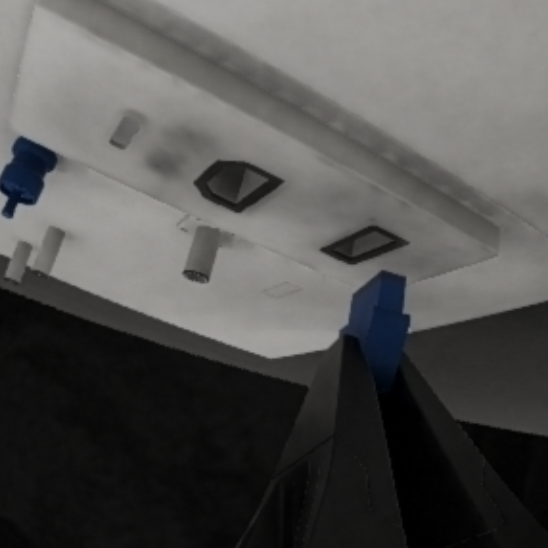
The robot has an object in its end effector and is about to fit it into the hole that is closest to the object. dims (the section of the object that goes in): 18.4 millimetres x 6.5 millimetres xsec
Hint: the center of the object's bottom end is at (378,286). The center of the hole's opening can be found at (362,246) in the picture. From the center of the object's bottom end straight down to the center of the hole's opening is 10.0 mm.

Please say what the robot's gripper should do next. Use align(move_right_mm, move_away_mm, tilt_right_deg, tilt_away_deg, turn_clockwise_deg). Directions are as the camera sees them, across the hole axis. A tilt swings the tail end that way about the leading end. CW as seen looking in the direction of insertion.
align(-5.5, 0.0, -1, 2, 15)
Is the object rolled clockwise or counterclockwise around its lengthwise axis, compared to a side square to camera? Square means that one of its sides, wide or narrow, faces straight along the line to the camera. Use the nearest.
clockwise
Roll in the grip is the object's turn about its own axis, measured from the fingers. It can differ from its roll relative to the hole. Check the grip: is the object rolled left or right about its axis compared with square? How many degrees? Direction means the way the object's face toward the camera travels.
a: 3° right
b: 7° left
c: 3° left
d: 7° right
b
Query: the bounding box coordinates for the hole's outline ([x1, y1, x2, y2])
[328, 230, 398, 260]
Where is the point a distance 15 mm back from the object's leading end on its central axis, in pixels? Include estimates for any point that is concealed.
(370,343)
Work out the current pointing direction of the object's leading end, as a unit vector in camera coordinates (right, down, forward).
[0.15, -0.85, 0.51]
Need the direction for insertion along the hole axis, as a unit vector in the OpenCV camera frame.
[0.17, -0.87, 0.47]
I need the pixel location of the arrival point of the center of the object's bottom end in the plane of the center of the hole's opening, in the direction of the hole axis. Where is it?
(383,250)
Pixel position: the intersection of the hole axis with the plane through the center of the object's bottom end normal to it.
(356,282)
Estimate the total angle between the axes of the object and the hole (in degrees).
3°
